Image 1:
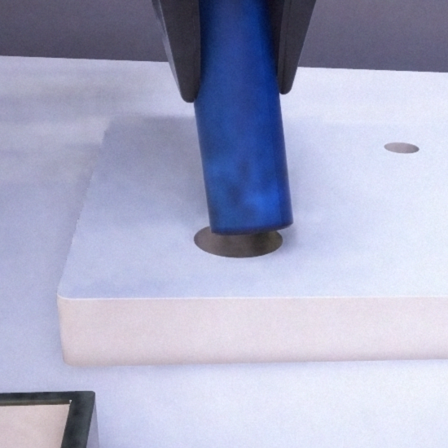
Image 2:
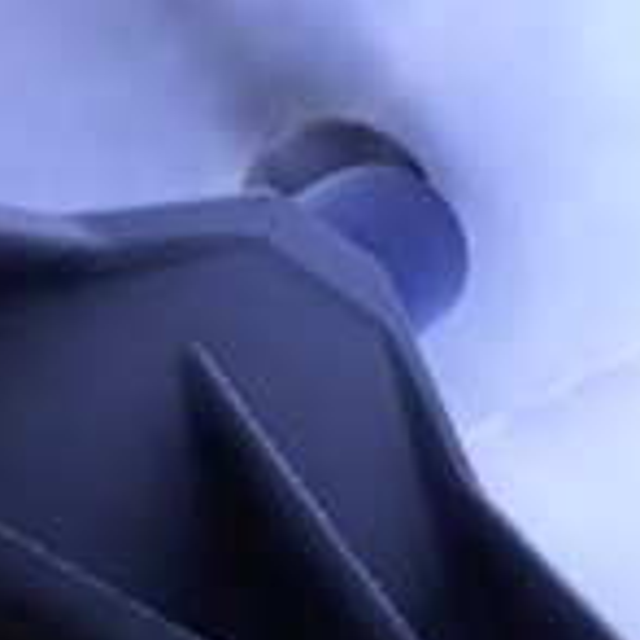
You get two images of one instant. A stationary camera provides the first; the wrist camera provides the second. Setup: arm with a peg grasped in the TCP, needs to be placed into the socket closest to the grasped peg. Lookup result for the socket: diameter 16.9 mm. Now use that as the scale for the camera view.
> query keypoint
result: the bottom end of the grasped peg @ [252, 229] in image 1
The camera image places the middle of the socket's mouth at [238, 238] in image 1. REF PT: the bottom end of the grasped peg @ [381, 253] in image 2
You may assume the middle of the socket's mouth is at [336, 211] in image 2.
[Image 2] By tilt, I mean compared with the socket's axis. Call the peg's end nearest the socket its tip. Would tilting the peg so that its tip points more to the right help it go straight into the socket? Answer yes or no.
no
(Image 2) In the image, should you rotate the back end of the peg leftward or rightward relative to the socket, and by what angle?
Rightward, 16°
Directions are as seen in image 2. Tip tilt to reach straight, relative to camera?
8° toward the camera.
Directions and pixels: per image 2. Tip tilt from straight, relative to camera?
8° away from the camera.
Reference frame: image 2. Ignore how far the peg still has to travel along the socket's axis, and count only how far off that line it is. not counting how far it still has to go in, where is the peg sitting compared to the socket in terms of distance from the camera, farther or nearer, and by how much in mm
farther, 1.3 mm
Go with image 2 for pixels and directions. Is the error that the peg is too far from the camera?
Yes
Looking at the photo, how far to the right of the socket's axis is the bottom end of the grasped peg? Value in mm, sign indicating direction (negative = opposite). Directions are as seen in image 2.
+4.6
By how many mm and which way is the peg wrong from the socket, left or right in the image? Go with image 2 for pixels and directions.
4.6 mm right
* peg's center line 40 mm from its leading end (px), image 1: [226, 11]
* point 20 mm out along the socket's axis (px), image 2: [313, 313]
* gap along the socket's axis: 3.8 mm
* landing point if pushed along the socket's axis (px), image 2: [385, 235]
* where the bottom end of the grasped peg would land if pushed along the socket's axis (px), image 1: [252, 247]
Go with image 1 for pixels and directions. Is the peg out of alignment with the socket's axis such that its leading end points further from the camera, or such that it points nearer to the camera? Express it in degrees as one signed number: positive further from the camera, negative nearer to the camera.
-17
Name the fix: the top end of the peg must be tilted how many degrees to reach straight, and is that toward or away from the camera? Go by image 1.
17 degrees toward the camera
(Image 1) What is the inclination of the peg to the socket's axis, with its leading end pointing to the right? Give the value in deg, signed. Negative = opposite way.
+7
